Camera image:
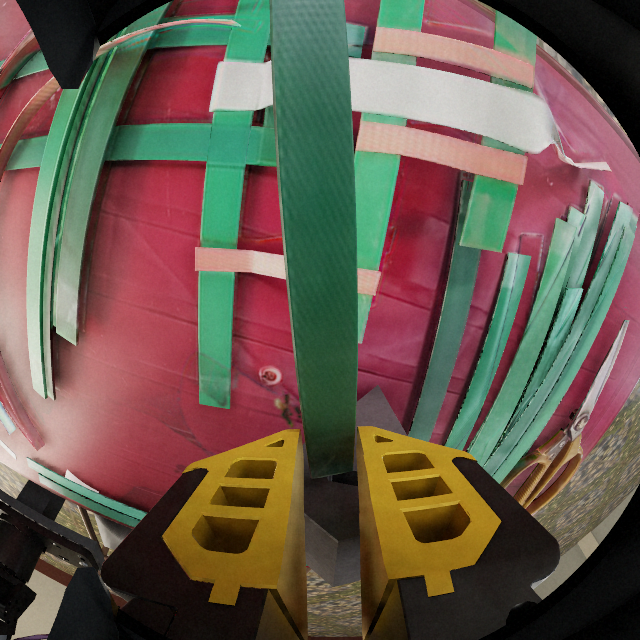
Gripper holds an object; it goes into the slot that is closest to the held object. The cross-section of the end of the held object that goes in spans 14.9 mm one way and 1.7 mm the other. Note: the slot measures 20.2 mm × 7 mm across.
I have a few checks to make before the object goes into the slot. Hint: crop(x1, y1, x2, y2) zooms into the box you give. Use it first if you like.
crop(200, 310, 420, 530)
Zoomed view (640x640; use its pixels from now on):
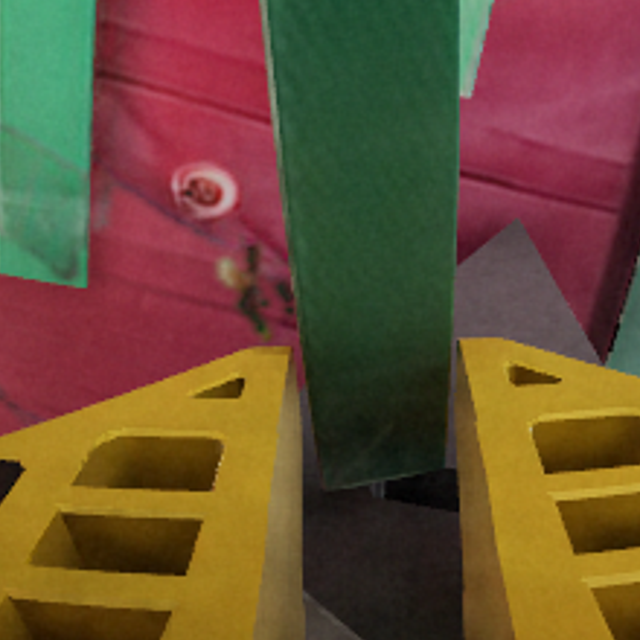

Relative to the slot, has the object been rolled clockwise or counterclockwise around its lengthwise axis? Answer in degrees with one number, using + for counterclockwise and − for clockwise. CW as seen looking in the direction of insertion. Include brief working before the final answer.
Across its leading end, its midline runs from [322, 486] to [444, 469]
Matched to the slot, that would run from [324, 468] to [443, 488]
So it's rolled about 22° counterclockwise
Answer: +22

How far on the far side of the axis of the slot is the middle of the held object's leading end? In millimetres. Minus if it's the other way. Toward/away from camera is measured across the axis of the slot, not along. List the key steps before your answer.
Leading end at [383, 478], slot at [453, 489]
Gap along the axis ≈ 7.0 mm
Pushed straight in, it lands at [381, 514]
Its miss has a component of 29.8 px to the near side
Scale that way ≈ 6.31 px/mm
Offset = 29.8 / 6.31 = 4.7 mm
Answer: -4.7

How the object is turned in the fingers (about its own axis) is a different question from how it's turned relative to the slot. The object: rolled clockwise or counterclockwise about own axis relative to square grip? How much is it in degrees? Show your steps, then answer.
Across its leading end, its midline runs from [322, 486] to [444, 469]
Square in the fingers, that would run from [321, 481] to [444, 474]
So it's rolled about 7° counterclockwise
Answer: counterclockwise, 7 degrees

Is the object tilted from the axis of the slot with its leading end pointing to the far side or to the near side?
far side

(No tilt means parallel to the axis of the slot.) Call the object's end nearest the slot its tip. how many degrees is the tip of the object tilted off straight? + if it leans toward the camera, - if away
-5°

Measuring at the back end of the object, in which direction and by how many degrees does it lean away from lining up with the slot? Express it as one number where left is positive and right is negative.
+4°

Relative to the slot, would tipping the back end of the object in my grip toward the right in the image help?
Yes
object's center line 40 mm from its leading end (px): [359, 213]
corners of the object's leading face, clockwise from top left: [321, 481], [442, 463], [445, 474], [322, 492]
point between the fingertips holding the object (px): [376, 370]
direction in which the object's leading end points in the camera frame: [0.07, 0.88, 0.47]
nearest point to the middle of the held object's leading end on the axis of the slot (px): [458, 453]
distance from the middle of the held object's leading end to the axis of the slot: 9.6 mm
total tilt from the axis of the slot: 7 degrees
